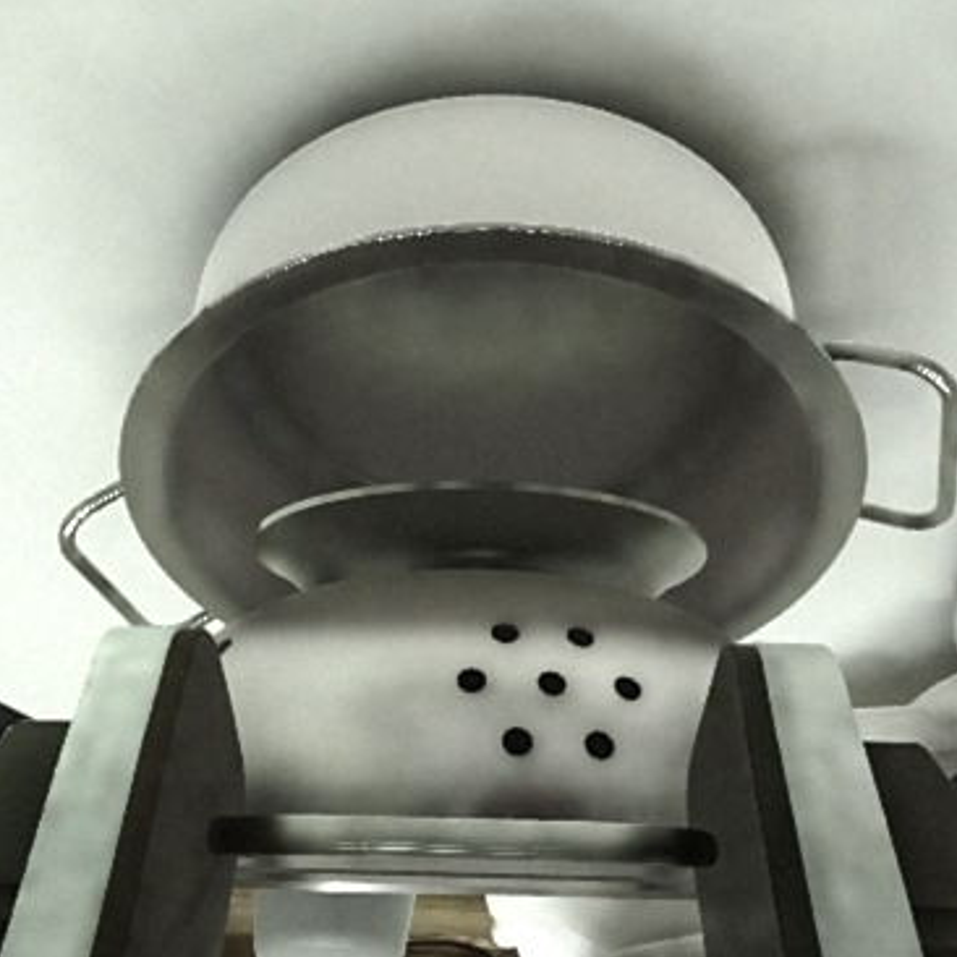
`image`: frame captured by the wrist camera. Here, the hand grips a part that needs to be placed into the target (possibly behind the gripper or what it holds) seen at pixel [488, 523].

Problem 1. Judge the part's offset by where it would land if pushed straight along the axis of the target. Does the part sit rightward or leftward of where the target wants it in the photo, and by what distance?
Leftward, 1.2 mm

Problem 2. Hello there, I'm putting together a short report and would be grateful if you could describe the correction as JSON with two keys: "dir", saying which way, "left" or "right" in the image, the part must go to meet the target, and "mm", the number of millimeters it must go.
{"dir": "right", "mm": 1.2}

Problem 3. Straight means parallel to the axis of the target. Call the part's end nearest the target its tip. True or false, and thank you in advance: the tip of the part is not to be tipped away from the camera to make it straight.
False

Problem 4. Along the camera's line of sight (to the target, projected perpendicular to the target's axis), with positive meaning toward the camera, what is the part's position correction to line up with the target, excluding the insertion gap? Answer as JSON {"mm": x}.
{"mm": -8.2}

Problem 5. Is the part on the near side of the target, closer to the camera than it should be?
Yes
